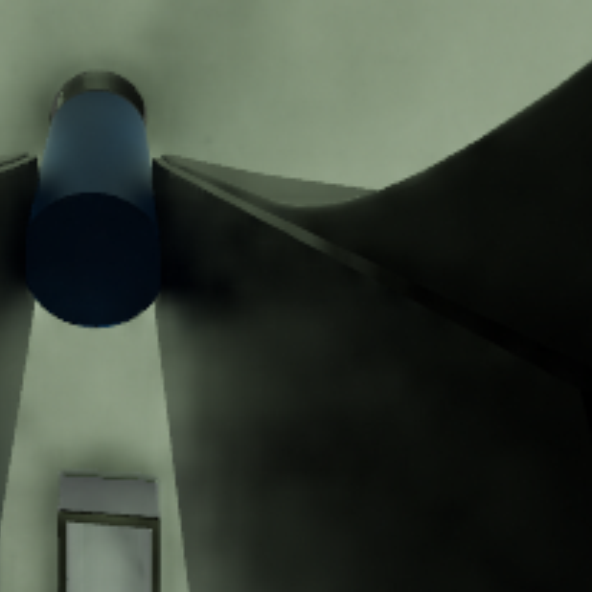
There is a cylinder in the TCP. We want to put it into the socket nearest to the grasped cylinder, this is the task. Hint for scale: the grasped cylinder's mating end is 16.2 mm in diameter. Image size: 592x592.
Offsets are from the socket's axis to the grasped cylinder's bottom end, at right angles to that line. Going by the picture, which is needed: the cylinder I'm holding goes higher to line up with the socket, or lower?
higher
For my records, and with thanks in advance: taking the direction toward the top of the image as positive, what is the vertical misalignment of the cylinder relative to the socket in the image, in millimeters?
-2.0 mm
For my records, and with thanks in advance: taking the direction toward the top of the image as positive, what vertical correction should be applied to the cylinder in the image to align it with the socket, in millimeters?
+2.0 mm
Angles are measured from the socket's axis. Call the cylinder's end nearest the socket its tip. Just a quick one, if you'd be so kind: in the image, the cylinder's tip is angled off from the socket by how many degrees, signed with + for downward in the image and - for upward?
-8.9°
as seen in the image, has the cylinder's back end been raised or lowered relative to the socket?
it's been lowered.
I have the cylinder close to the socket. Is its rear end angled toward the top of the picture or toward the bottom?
Bottom
